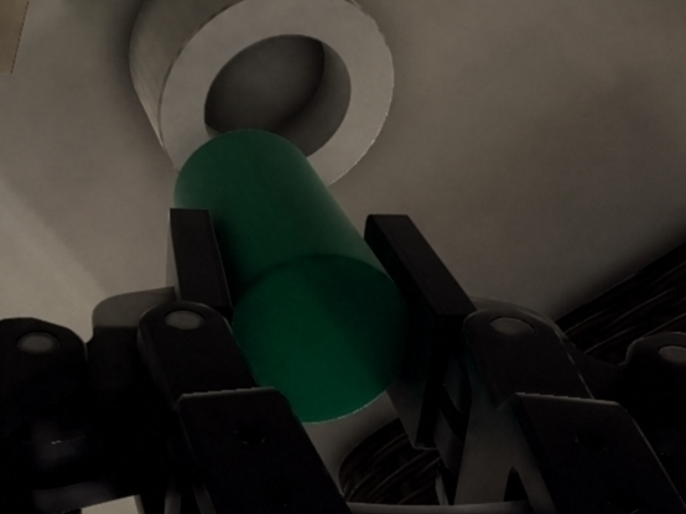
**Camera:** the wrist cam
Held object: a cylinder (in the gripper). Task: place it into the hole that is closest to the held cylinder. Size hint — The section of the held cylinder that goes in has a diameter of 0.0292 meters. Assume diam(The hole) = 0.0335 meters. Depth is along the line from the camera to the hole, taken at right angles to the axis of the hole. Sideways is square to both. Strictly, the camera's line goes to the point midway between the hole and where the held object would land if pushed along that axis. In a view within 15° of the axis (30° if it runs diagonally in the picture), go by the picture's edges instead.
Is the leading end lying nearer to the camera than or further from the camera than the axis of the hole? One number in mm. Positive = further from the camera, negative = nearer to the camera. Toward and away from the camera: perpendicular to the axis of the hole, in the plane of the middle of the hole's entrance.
0.3
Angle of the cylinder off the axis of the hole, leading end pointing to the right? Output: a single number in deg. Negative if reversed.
2
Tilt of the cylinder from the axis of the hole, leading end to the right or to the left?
Right
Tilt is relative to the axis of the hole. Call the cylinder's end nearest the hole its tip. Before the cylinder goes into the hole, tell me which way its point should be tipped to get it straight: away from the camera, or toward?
Toward
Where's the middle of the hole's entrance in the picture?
(278, 104)
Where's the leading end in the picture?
(244, 194)
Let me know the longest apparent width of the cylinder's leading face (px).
143 px
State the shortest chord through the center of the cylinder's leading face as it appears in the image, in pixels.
127 px
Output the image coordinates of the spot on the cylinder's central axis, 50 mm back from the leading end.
(294, 313)
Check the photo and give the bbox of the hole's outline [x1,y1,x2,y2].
[203, 34, 350, 169]
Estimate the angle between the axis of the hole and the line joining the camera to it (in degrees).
33°
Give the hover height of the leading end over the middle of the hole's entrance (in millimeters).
21.3 mm
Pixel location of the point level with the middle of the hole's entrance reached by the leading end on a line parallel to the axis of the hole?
(215, 145)
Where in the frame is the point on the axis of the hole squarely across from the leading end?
(312, 150)
